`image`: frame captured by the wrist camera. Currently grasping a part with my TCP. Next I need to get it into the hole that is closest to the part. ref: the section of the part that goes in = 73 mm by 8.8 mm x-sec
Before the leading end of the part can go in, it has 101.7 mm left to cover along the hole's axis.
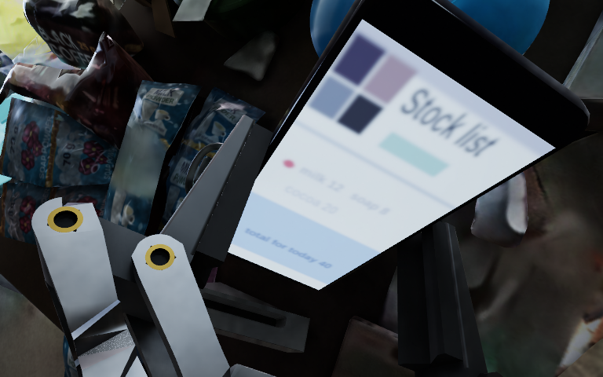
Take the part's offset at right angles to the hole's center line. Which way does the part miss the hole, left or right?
left
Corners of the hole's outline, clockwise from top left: (202, 291), (287, 316), (284, 329), (197, 304)
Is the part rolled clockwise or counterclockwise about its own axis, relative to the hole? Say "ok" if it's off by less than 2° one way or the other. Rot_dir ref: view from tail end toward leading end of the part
Clockwise
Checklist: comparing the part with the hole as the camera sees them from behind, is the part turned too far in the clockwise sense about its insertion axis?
Yes
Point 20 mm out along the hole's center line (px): (249, 308)
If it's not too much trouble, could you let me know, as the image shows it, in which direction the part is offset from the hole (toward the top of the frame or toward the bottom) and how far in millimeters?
Toward the top of the frame, 14.7 mm
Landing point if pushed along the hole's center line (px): (234, 291)
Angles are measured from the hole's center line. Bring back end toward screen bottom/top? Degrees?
Toward screen bottom, 8°
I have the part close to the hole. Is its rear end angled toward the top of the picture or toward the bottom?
Top
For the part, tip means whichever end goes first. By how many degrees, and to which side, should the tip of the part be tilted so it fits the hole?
7° to the right
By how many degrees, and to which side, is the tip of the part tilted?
7° to the left
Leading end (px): (265, 265)
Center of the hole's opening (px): (244, 310)
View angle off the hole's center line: 13°
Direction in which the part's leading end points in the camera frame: [-0.45, 0.52, 0.73]
